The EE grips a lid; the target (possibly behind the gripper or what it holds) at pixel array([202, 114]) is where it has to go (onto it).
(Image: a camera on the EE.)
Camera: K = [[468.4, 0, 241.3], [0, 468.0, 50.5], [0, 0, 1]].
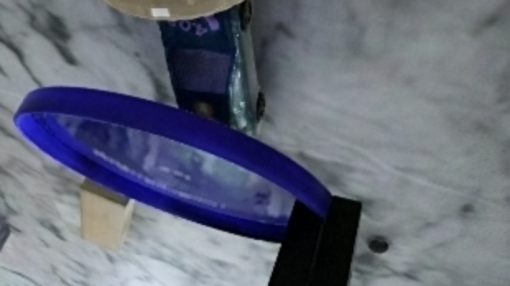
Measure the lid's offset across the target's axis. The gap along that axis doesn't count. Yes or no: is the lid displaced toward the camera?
Yes

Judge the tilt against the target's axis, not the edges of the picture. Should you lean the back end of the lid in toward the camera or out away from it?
toward

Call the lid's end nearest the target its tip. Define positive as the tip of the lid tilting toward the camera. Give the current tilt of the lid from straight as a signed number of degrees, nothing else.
14

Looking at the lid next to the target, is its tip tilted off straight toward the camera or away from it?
Its tip is tilted off toward the camera.
